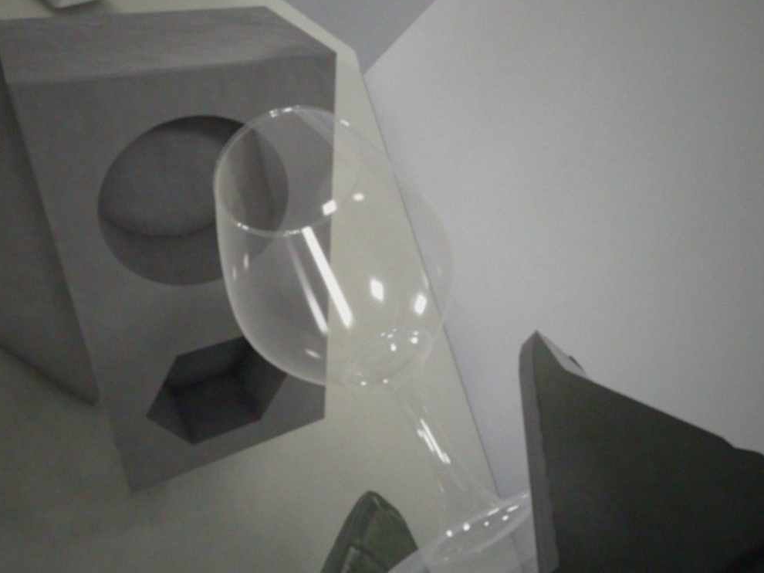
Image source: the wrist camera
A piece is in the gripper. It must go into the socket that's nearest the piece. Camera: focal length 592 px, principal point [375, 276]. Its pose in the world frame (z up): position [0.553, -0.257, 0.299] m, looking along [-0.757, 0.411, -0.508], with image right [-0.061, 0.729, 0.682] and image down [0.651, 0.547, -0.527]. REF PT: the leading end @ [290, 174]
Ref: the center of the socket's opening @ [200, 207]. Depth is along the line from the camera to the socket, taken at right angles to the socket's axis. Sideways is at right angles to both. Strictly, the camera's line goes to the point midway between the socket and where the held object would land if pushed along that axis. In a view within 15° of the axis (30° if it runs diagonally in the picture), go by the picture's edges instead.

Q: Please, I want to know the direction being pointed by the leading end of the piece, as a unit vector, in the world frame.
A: [-0.88, -0.41, -0.22]
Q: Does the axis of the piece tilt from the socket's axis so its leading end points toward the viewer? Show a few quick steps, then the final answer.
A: If it were straight, the piece would be seen about 35° from end-on
It's seen about 40° from end-on
Its back end leans 40 - 35 = 5° away from the viewer, so its leading end points toward the viewer
Answer: Yes
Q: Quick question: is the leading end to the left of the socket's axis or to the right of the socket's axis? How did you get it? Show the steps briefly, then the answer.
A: Leading end at [290, 174], socket at [200, 207]
Gap along the axis ≈ 7.5 mm
Pushed straight in, it lands at [280, 164]
Its miss has a component of 89.6 px to the right
Scale that way ≈ 3.37 px/mm
Offset = 89.6 / 3.37 = 26.6 mm
Answer: Right
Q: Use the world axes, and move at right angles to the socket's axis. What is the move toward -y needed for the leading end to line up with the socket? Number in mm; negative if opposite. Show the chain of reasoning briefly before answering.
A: Move to the right ≈ -26.6 mm, along [-0.51, 0.27, 0.82]
Move away from the viewer ≈ -4.6 mm, along [-0.21, 0.88, -0.42]
y: -26.6 × 0.27 + -4.6 × 0.88 = -11.2 mm
Answer: 11.2
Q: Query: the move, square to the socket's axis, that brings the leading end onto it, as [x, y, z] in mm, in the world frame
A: [14.5, -11.4, -19.7]
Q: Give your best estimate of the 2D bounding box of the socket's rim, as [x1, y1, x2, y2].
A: [97, 115, 288, 285]
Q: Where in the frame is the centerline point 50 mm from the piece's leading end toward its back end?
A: [354, 294]
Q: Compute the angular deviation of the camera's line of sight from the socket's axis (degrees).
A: 33°
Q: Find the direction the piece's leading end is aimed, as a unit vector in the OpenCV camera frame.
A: [-0.40, -0.68, 0.61]
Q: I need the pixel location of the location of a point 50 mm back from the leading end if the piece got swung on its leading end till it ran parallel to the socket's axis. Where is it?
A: [375, 265]
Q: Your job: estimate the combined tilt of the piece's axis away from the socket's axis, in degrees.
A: 10°
